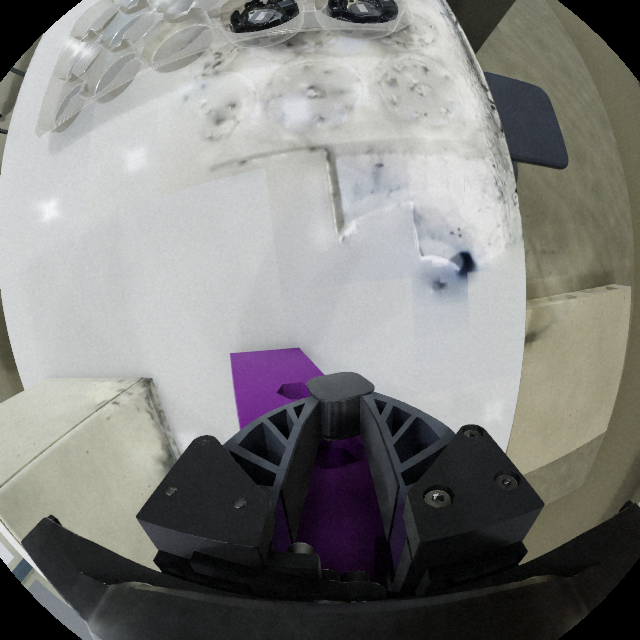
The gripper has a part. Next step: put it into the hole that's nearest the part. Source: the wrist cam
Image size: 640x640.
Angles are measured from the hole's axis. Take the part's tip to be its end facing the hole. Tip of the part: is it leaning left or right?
Right.
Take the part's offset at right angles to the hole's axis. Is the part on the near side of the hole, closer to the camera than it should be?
No
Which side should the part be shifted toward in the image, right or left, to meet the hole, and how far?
Left, 2.9 mm
